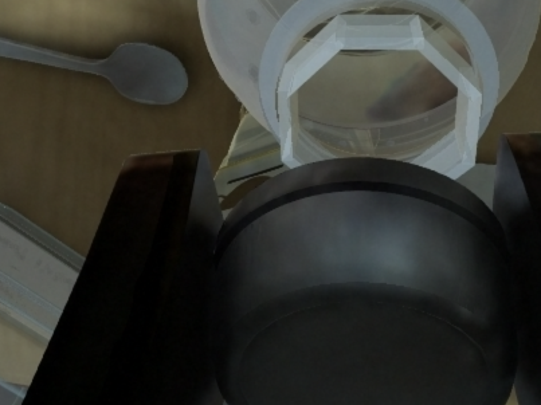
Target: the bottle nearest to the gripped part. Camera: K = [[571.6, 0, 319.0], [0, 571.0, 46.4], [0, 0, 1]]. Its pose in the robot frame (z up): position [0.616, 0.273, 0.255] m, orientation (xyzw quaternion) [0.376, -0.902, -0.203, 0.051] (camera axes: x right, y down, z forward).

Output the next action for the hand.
Tilt the gripped part's tail end 5° nearer to the camera, pivoting on its leading end. Shift the gripped part 2 mm to the right and 8 mm nearer to the camera. Then push it straight on.
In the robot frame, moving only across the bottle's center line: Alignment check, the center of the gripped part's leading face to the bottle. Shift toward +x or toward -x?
+x
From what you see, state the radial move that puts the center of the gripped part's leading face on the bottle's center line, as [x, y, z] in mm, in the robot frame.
[4.6, -7.4, 0.0]
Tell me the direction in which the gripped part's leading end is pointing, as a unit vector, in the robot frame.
[0.07, -0.06, -1.00]
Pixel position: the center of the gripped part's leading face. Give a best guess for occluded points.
(360, 272)
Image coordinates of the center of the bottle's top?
(378, 129)
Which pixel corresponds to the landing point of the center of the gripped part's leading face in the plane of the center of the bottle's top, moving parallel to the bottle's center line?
(359, 189)
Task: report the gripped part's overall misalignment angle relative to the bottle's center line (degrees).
5°
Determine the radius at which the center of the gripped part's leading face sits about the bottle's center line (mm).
9 mm
